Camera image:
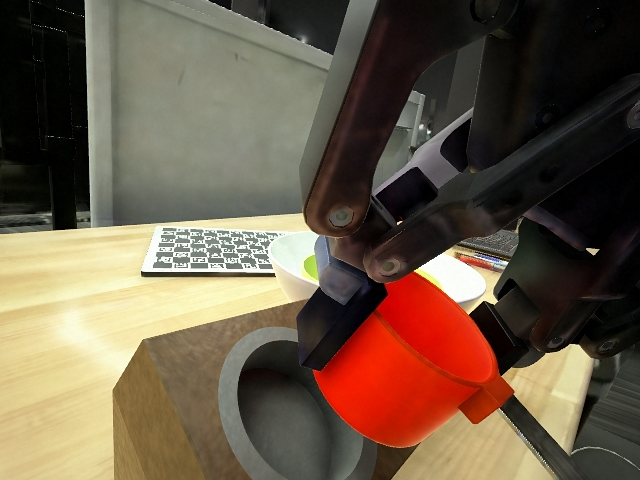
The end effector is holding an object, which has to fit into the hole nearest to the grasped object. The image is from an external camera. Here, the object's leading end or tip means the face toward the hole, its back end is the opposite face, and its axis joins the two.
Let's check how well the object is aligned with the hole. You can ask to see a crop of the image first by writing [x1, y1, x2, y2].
[160, 170, 470, 480]
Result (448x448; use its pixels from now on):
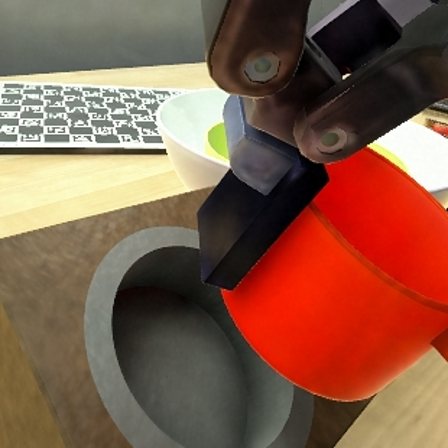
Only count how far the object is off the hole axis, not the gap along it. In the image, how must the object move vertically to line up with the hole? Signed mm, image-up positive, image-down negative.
+8.0 mm
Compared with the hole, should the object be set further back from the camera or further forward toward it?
Further forward
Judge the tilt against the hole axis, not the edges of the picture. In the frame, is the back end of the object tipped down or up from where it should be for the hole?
up
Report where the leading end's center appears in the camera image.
(300, 303)
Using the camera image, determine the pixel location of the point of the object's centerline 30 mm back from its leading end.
(373, 223)
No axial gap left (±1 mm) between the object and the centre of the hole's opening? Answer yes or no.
No
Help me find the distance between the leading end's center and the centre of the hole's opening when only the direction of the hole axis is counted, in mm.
20.0 mm
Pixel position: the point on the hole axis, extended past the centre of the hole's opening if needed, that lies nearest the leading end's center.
(255, 295)
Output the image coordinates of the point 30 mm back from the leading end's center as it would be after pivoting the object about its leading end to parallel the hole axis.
(382, 233)
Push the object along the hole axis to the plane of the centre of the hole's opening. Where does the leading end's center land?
(253, 342)
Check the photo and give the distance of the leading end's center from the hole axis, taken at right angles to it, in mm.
14.4 mm
